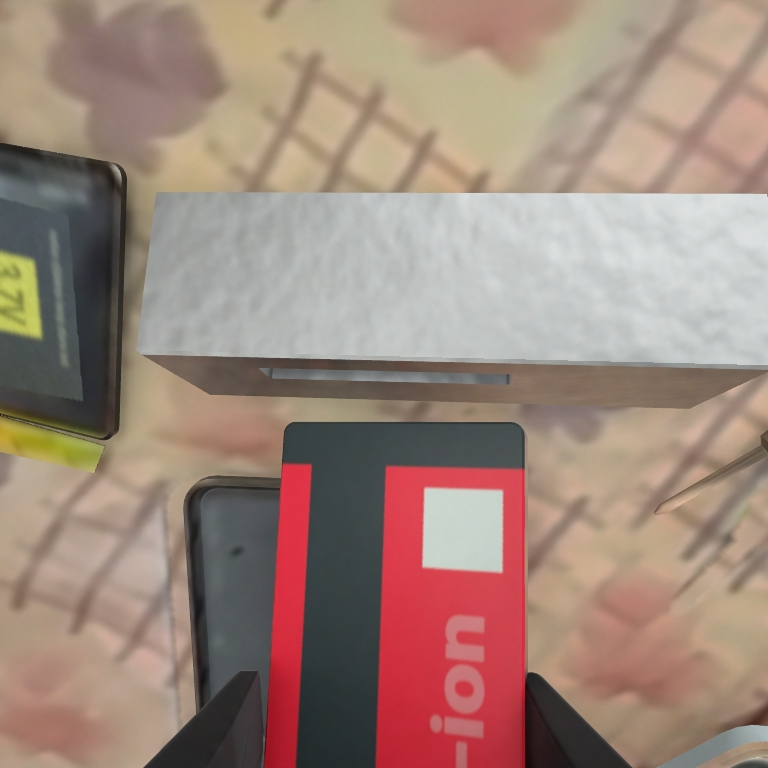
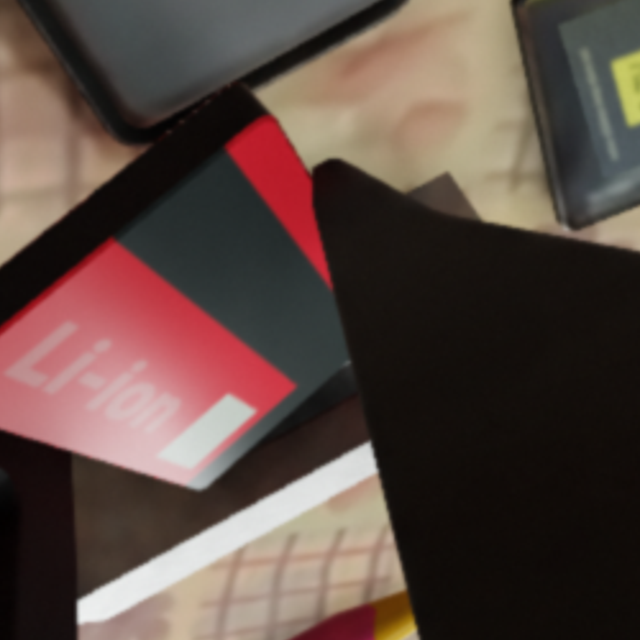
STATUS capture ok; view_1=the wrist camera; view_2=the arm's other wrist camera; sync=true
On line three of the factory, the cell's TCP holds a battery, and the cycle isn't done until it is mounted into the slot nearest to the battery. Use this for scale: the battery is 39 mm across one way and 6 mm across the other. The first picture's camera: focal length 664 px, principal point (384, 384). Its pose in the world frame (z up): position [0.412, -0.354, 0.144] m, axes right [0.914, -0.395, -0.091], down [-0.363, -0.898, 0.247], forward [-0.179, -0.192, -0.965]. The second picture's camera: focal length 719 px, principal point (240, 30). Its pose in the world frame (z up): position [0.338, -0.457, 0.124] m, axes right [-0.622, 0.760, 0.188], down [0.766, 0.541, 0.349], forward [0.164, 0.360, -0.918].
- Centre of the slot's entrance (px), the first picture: (385, 376)
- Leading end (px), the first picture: (402, 423)
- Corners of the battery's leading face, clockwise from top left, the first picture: (283, 421), (523, 421), (527, 426), (298, 425)
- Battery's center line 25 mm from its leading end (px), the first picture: (397, 585)
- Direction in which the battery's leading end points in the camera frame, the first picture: [0.03, -0.99, 0.17]
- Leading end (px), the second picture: (290, 386)
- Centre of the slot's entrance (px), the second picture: (318, 383)
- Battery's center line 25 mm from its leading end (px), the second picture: (235, 343)
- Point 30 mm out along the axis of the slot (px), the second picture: (264, 340)
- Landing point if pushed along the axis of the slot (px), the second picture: (303, 395)
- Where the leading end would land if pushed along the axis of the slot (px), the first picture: (404, 376)
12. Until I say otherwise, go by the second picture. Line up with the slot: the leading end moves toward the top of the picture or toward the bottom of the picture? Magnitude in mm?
2 mm up
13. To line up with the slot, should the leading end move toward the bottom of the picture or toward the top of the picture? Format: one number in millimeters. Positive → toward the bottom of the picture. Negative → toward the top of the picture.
-2
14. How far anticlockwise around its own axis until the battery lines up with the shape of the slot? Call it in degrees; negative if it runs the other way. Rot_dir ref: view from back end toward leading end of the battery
-12.2
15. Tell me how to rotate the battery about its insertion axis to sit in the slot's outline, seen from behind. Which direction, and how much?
Clockwise, 12.2 degrees
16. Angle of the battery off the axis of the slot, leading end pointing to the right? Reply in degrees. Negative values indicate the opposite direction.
1.2
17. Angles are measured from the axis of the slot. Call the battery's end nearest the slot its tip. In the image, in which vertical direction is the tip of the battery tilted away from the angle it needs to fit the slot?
Down
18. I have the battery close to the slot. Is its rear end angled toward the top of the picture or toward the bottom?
Top
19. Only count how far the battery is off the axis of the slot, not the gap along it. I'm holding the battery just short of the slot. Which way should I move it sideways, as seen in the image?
Right.
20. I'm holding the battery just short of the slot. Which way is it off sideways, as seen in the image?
Left.
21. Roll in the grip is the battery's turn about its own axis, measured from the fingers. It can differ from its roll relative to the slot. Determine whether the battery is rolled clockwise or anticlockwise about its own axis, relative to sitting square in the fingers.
Anticlockwise
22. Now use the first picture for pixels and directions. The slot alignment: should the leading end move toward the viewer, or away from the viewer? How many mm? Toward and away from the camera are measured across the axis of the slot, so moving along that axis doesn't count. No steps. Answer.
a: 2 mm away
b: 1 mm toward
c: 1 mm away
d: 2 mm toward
c
